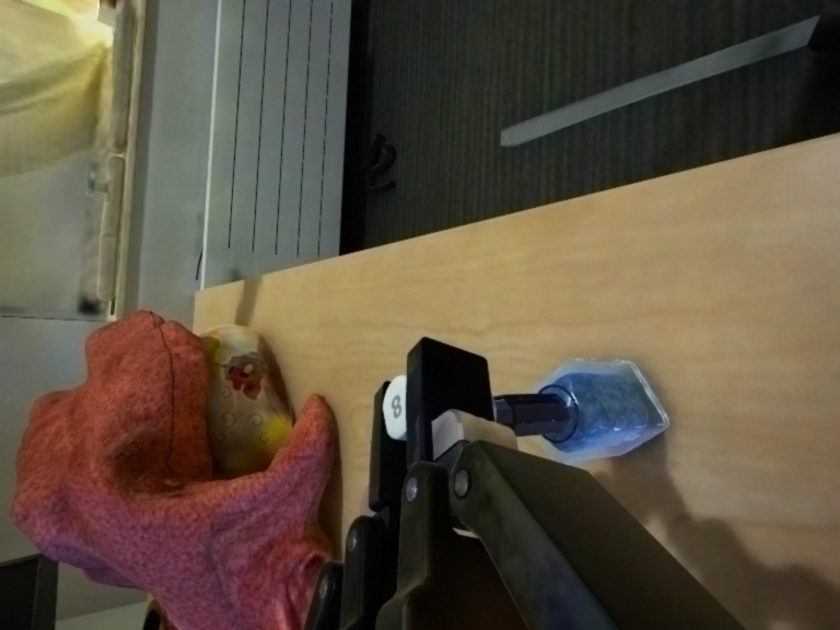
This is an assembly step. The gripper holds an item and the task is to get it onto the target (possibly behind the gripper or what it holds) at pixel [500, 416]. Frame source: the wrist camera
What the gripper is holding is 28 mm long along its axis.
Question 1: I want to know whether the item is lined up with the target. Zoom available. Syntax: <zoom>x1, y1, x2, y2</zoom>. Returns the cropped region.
<zoom>390, 310, 570, 490</zoom>
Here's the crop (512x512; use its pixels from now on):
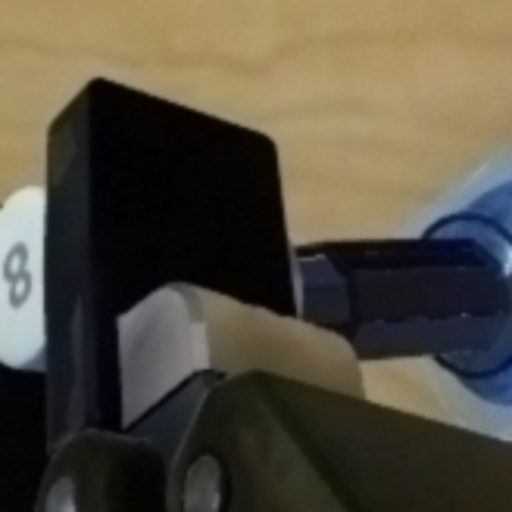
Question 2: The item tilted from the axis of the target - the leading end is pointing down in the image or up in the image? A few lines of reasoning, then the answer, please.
Leading end at (248, 299)
20 mm back along its center line: (85, 281)
If it were straight, that would be at (91, 308)
The difference has a component of 27.1 px up in the image
At about 10.49 px/mm, that's 27.1 / 10.49 = 2.6 mm
Its back end leans asin(2.6 / 20) = 7° that way, so its leading end points down in the image
Final answer: down
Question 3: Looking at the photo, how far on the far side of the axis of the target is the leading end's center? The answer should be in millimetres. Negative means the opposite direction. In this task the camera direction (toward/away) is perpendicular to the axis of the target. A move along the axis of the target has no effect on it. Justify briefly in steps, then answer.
Leading end at (248, 299), target at (314, 303)
Gap along the axis ≈ 7.9 mm
Pushed straight on, it lands at (303, 296)
Its miss has a component of 10.2 px away from the camera
Scale that way ≈ 6.57 px/mm
Offset = 10.2 / 6.57 = 1.6 mm
Final answer: 1.6
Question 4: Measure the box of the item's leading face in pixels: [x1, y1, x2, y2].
[197, 214, 303, 386]
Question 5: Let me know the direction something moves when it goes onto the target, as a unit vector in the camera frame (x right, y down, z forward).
[0.81, 0.07, 0.58]
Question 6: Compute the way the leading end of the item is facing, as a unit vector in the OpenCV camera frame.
[0.85, 0.18, 0.50]
